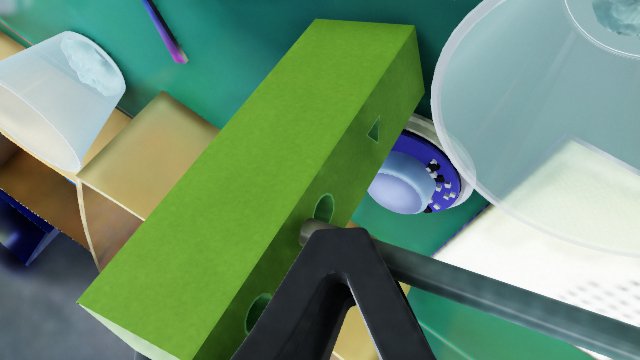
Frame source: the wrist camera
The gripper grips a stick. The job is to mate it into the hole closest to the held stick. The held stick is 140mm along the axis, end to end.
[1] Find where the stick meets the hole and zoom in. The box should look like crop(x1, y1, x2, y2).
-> crop(210, 180, 340, 310)
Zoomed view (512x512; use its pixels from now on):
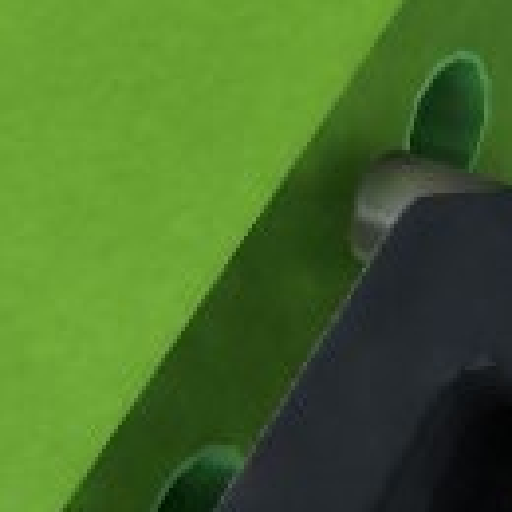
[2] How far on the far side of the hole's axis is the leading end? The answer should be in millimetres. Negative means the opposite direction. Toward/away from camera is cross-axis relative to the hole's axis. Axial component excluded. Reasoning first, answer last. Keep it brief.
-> Leading end at (372, 200), hole at (448, 128)
Gap along the axis ≈ 1.1 mm
Pushed straight in, it lands at (359, 196)
Its miss has a component of 64.8 px closer to the camera
Scale that way ≈ 6.76 px/mm
Offset = 64.8 / 6.76 = 9.6 mm
Answer: -9.6
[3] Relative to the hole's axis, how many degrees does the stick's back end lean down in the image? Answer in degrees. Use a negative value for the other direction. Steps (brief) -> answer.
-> Leading end at (372, 200)
10 mm back along its center line: (497, 244)
If it were straight, that would be at (493, 239)
The difference has a component of 3.9 px down in the image
At about 14.67 px/mm, that's 3.9 / 14.67 = 0.3 mm
Its back end leans asin(0.3 / 10) = 2° that way, so its leading end points up in the image
Answer: +2
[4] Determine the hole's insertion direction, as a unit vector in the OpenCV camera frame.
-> [-0.84, -0.21, 0.50]
